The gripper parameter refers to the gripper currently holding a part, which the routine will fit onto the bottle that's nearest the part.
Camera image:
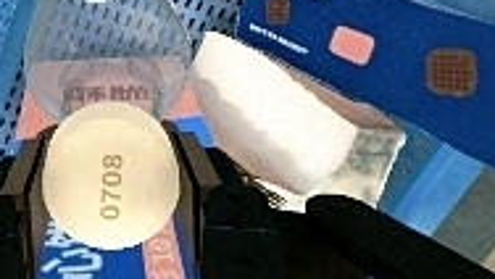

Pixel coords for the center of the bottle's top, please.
(113, 117)
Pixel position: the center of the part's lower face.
(110, 159)
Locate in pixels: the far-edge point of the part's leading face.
(114, 217)
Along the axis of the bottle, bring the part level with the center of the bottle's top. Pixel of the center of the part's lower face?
(108, 145)
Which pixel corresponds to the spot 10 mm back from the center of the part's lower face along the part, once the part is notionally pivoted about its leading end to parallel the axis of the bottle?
(111, 183)
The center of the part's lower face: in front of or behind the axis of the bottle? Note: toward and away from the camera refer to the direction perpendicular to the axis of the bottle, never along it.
behind
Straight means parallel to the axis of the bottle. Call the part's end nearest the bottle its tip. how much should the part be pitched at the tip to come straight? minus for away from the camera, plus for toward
+13°
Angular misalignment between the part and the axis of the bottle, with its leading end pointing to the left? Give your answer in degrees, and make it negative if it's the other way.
0
